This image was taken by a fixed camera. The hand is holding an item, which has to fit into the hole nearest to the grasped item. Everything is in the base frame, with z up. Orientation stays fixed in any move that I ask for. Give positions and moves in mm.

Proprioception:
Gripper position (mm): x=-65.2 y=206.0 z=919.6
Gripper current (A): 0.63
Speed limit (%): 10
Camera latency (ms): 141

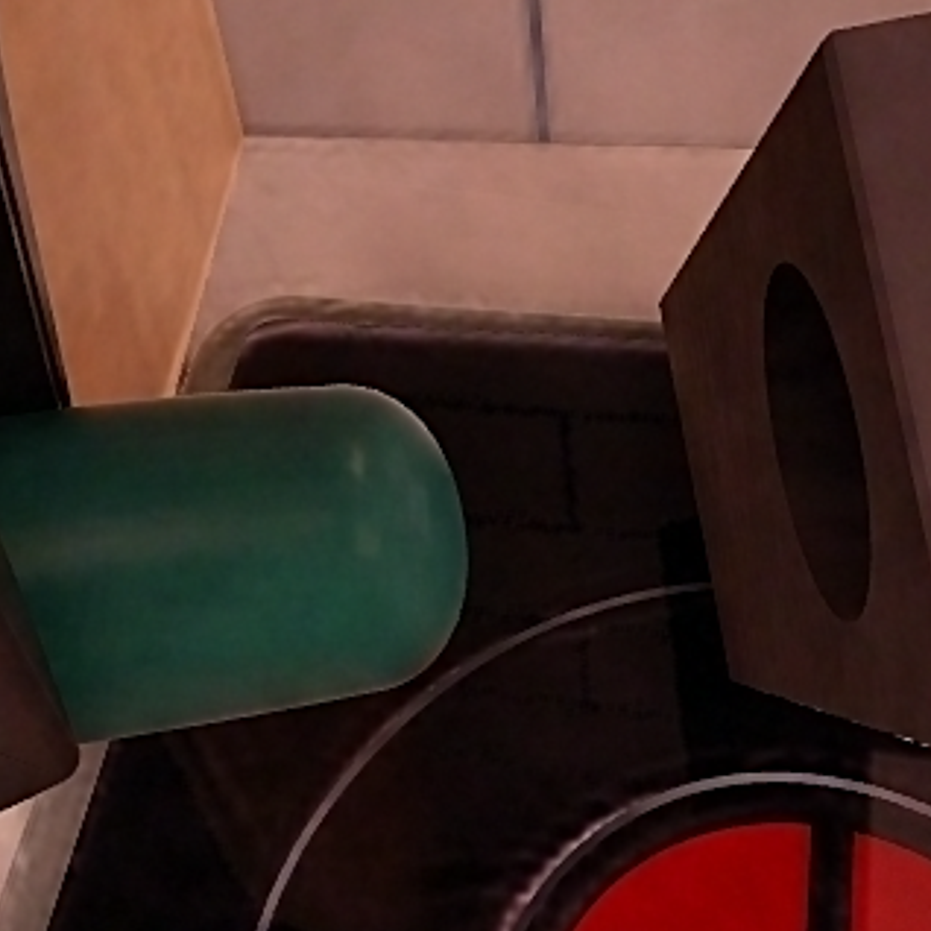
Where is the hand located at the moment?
x=-65.2 y=206.0 z=919.6
